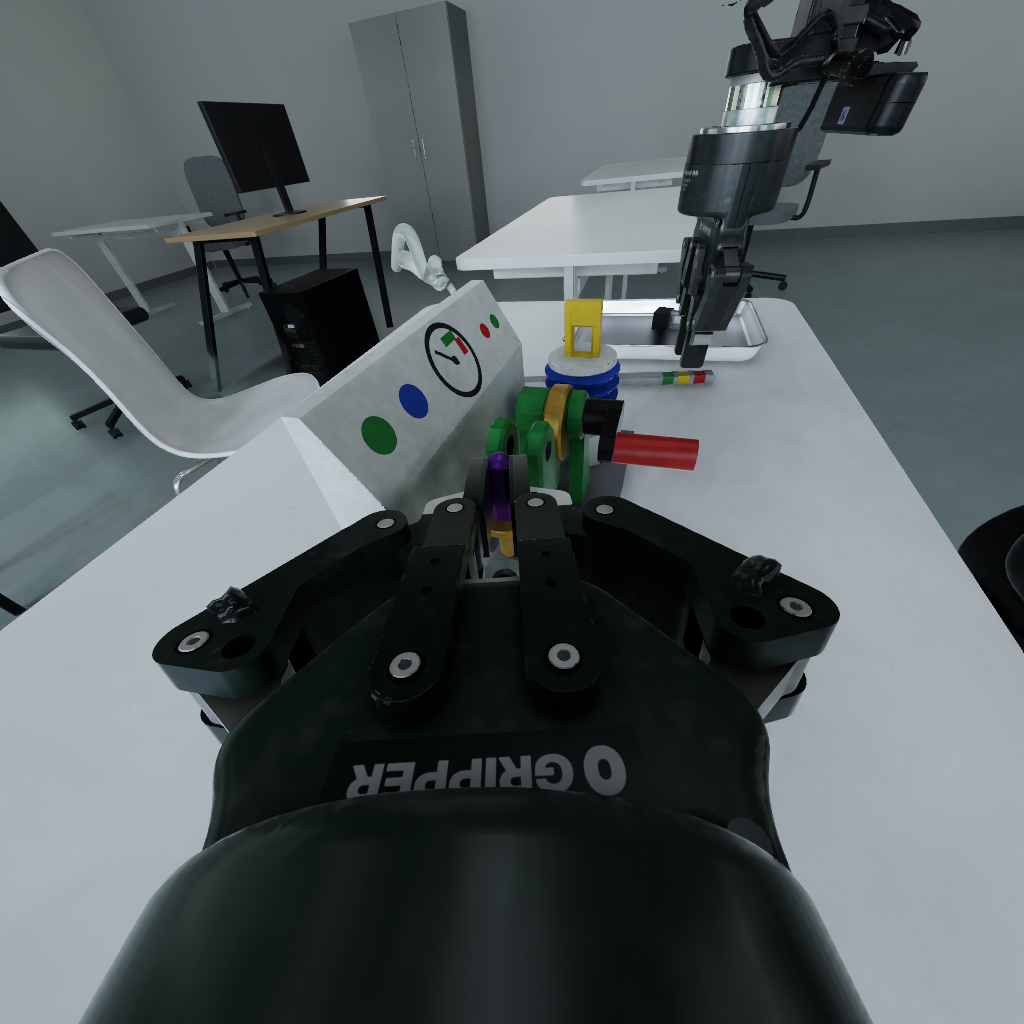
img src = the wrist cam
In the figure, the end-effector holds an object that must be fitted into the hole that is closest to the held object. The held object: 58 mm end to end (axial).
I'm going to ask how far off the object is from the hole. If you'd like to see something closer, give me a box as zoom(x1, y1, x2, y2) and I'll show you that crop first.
zoom(440, 500, 570, 630)
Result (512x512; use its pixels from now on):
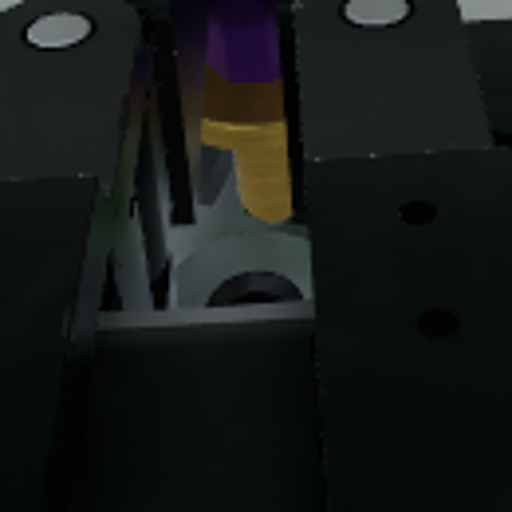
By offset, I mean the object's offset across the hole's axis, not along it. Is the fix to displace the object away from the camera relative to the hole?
No
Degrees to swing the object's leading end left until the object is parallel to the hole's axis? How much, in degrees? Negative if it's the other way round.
-1
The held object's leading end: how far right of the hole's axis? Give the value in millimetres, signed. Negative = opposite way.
4.3
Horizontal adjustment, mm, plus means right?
-4.3 mm
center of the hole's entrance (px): [254, 311]
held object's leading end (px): [274, 208]
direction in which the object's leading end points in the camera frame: [0.07, 0.71, 0.70]
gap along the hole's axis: 11.4 mm
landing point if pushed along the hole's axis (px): [283, 267]
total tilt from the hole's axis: 2°
